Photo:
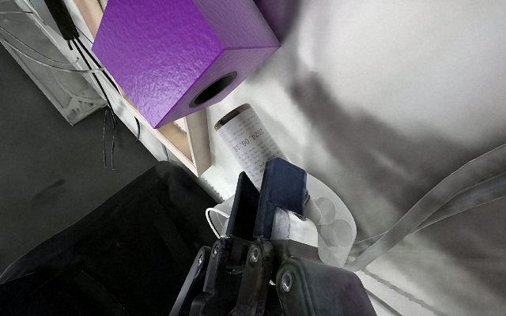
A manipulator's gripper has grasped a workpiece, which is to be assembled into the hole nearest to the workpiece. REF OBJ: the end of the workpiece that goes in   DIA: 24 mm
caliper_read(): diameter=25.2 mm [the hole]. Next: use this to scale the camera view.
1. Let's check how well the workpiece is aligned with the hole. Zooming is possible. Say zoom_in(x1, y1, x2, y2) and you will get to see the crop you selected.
zoom_in(160, 20, 300, 160)
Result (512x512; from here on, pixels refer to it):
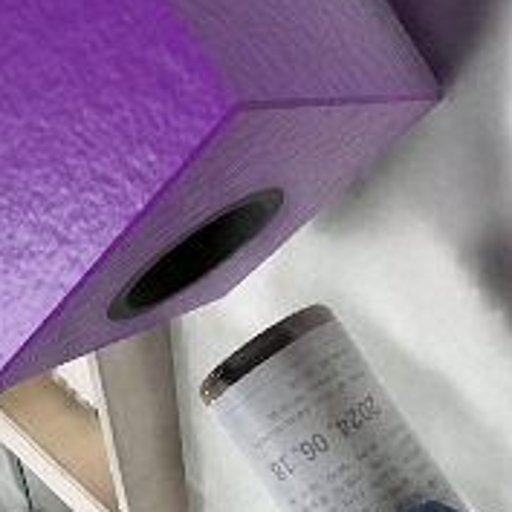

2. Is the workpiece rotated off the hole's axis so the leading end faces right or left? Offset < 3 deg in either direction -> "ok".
ok

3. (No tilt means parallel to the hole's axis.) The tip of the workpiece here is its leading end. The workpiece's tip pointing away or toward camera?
away

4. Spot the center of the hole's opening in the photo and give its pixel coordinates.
x=197, y=257

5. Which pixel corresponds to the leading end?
x=259, y=344

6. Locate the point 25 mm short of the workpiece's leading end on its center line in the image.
x=353, y=480

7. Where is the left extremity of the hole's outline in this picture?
x=126, y=308

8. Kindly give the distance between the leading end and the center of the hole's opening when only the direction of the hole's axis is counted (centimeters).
1.49 cm

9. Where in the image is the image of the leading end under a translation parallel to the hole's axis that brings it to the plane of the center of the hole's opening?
x=199, y=260

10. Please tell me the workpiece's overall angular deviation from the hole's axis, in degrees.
3 deg
